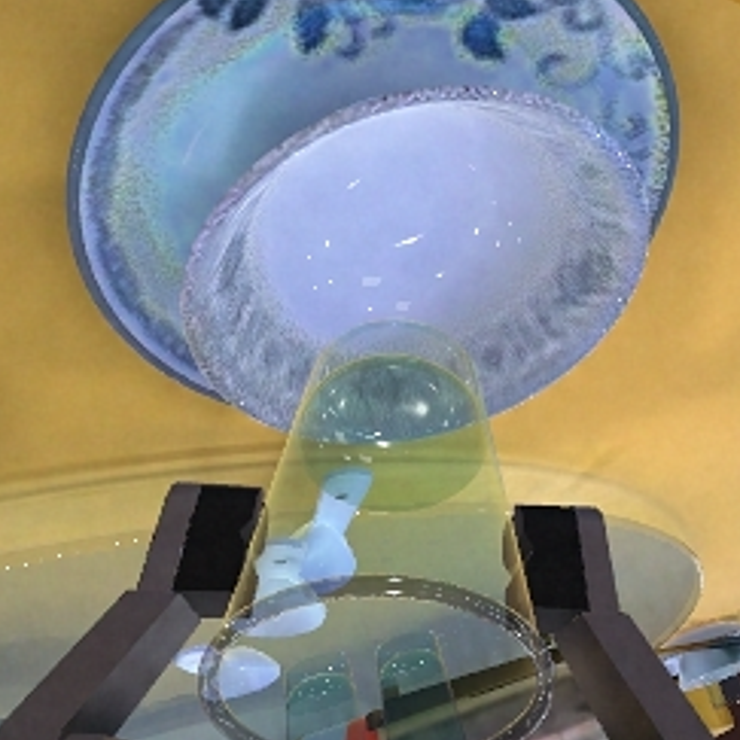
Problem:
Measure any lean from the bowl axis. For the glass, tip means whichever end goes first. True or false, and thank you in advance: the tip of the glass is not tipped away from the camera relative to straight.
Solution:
False
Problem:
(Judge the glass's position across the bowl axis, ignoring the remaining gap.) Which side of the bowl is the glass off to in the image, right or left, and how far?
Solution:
Left, 14.7 mm
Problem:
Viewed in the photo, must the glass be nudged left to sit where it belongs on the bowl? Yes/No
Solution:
No
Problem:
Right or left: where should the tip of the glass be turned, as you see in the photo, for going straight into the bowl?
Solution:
left
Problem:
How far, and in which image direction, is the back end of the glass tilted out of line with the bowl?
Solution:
10.1° to the left
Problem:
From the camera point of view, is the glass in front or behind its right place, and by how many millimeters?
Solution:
Behind, 13.5 mm
